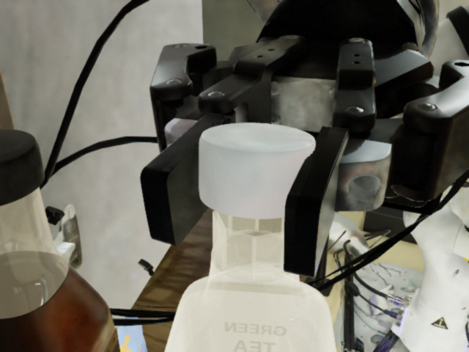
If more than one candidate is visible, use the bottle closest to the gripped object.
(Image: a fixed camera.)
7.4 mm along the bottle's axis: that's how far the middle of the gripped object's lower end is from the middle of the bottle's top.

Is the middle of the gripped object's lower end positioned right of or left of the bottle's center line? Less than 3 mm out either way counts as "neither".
neither
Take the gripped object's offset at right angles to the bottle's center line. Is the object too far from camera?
No
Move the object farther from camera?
Yes
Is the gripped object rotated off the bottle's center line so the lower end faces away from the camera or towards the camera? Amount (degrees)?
towards, 7 degrees
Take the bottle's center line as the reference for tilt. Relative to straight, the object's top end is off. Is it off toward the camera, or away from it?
away
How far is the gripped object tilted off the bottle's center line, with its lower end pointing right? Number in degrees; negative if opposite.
-1
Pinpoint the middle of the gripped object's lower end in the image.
x=255, y=195
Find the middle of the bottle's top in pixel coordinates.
x=256, y=214
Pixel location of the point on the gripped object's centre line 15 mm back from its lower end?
x=257, y=141
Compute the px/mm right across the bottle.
3.5
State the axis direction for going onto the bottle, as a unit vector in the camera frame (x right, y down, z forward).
[-0.01, 0.90, 0.44]
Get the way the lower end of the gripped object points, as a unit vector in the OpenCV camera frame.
[-0.03, 0.94, 0.34]
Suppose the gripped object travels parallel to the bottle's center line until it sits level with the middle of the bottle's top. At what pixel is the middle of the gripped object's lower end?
x=254, y=218
